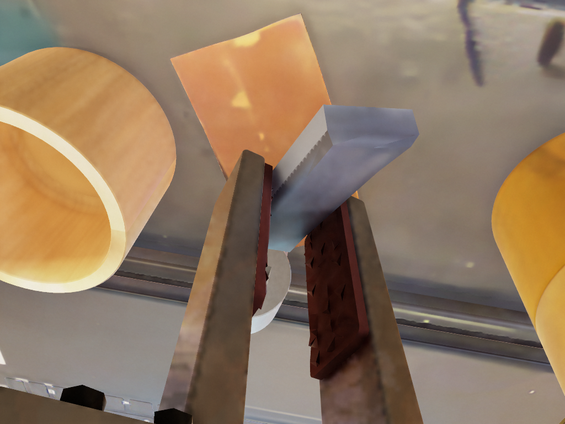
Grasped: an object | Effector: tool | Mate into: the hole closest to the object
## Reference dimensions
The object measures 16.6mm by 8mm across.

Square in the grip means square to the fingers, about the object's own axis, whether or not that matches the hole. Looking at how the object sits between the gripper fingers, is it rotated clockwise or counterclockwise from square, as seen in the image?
Counterclockwise

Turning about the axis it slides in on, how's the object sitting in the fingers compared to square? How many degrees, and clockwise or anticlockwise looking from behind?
15 degrees anticlockwise

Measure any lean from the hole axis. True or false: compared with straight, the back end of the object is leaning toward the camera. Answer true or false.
false

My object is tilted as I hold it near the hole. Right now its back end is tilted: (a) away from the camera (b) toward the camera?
a

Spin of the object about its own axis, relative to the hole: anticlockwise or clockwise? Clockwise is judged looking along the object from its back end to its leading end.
Anticlockwise

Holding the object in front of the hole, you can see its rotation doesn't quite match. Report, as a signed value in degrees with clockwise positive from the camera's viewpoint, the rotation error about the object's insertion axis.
-15 degrees

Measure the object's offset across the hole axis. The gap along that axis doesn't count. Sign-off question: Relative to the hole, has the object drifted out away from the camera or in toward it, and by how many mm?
In toward the camera, 7.0 mm

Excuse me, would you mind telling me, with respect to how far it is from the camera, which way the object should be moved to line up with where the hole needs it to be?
Farther from the camera

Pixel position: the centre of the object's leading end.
(263, 238)

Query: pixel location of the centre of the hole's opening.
(246, 272)

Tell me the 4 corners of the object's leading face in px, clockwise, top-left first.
(234, 220), (289, 228), (291, 255), (234, 248)

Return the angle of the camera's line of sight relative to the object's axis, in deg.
35°

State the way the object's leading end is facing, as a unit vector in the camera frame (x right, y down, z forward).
[-0.43, 0.46, 0.77]

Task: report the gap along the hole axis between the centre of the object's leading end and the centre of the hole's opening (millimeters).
54.9 mm

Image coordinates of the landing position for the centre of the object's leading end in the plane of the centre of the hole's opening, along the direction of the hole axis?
(250, 291)

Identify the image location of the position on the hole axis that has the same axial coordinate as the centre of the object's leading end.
(257, 213)

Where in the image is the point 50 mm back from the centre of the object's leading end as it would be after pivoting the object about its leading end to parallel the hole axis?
(290, 127)
